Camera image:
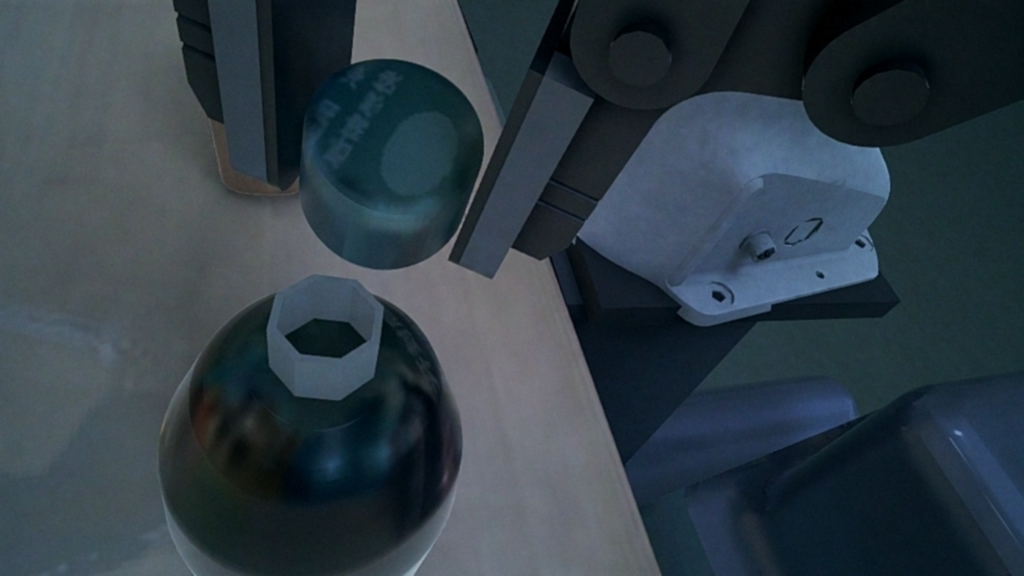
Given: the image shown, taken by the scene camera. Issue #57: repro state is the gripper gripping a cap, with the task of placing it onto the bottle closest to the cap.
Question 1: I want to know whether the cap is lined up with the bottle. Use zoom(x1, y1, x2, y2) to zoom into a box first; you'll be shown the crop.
zoom(110, 40, 500, 430)
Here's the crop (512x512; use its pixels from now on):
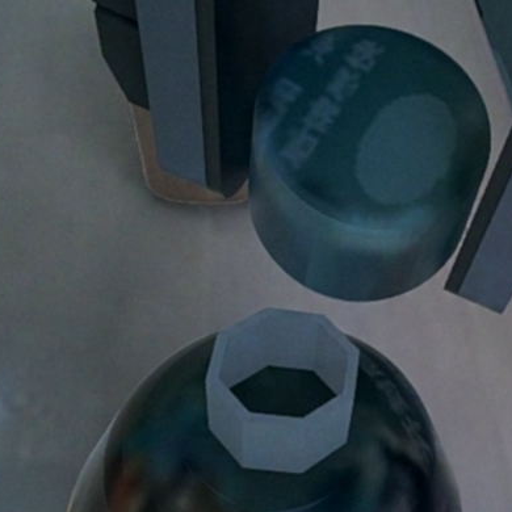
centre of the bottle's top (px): [285, 364]
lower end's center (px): [360, 204]
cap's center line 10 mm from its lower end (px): [370, 152]
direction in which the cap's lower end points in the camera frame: [-0.27, 0.39, 0.88]
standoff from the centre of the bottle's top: 28 mm
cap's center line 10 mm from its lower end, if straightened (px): [370, 133]
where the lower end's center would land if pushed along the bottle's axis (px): [340, 354]
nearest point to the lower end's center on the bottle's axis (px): [293, 211]
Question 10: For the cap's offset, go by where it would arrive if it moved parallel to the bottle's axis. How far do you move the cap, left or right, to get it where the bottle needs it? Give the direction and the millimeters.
7 mm left
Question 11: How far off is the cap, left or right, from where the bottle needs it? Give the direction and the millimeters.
7 mm right
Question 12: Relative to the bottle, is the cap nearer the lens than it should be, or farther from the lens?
Farther
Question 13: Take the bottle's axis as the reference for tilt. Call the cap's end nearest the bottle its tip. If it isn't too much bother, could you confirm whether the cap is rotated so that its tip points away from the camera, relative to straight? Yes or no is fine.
Yes
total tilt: 15°
